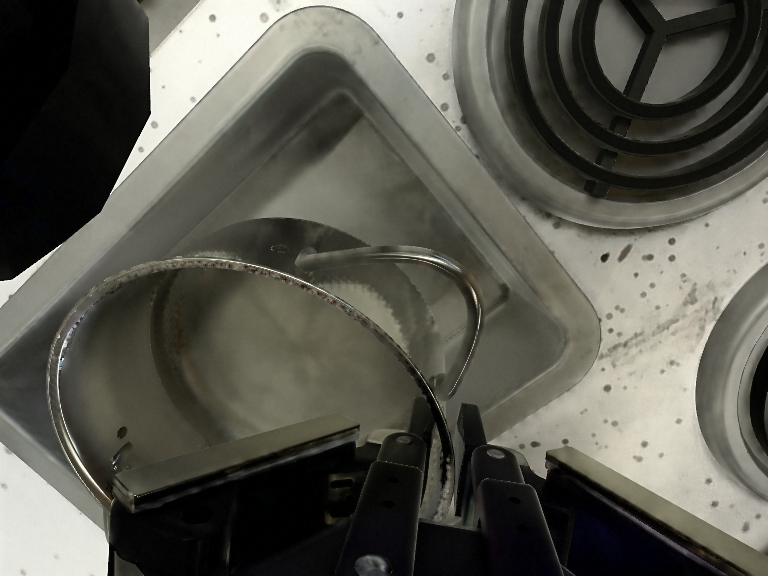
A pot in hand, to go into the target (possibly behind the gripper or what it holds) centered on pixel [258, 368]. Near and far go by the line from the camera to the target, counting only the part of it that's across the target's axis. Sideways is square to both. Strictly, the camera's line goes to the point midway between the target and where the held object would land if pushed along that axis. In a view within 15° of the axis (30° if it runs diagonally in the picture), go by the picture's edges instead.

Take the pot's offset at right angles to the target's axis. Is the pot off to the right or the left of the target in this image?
The right

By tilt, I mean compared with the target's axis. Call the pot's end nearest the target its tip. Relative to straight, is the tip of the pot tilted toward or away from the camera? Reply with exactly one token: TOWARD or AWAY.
TOWARD

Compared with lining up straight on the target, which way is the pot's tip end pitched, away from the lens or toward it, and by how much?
Toward the lens, 10°

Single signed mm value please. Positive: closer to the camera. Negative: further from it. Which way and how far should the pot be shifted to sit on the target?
-24

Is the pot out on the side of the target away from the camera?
No

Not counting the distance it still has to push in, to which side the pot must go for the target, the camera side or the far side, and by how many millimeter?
To the far side, 24 mm.
